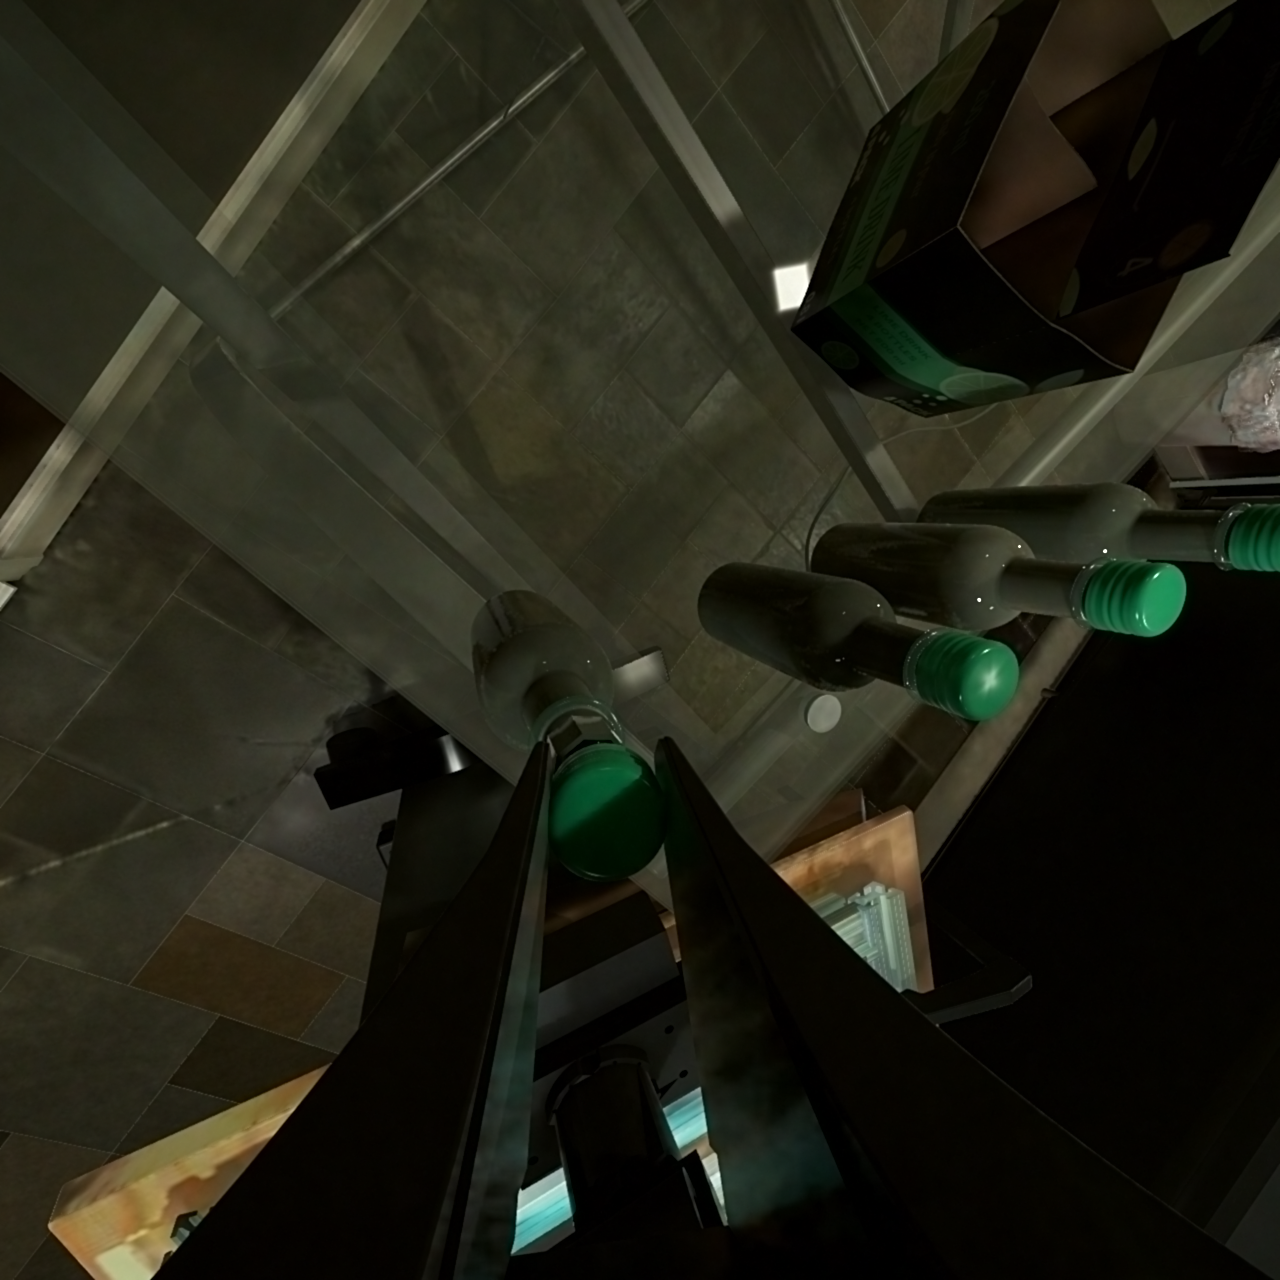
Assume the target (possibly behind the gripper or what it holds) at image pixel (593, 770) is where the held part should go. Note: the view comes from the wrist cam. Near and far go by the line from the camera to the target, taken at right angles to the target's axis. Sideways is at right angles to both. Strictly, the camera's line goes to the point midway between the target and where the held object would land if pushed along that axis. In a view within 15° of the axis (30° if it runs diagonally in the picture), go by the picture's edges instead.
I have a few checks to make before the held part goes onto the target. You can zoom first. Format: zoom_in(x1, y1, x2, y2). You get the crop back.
zoom_in(520, 700, 720, 900)
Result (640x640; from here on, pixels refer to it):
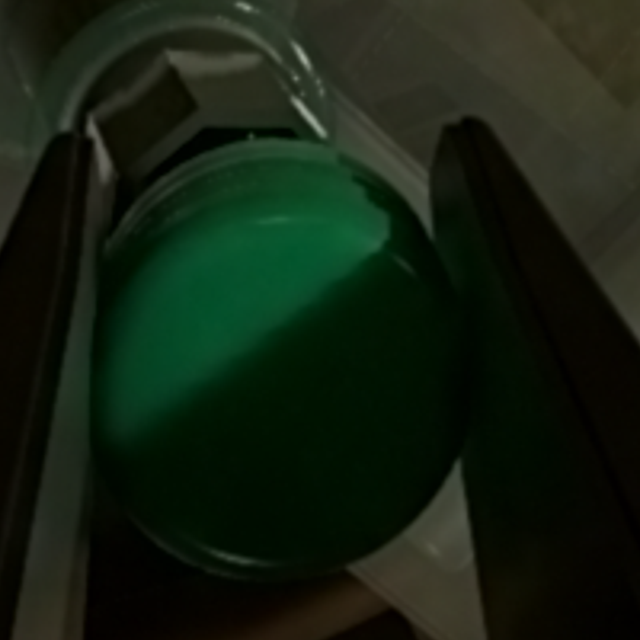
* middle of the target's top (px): (233, 225)
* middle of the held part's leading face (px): (270, 314)
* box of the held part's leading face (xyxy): [91, 138, 444, 489]
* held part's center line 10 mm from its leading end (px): (277, 361)
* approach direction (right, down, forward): [-0.32, -0.21, 0.92]
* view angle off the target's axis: 29 degrees
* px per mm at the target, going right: 13.4
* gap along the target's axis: 0.7 cm
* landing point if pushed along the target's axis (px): (245, 267)
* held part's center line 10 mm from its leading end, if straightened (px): (308, 385)
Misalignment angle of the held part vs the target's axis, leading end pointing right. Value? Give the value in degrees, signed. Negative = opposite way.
6
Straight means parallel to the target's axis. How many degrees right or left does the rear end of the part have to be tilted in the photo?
6° right.
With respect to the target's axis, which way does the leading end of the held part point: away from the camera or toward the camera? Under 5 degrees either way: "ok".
away
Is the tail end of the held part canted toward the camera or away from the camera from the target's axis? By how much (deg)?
15 degrees toward
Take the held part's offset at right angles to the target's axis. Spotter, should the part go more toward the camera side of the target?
Yes
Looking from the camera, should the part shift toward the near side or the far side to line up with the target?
Near side
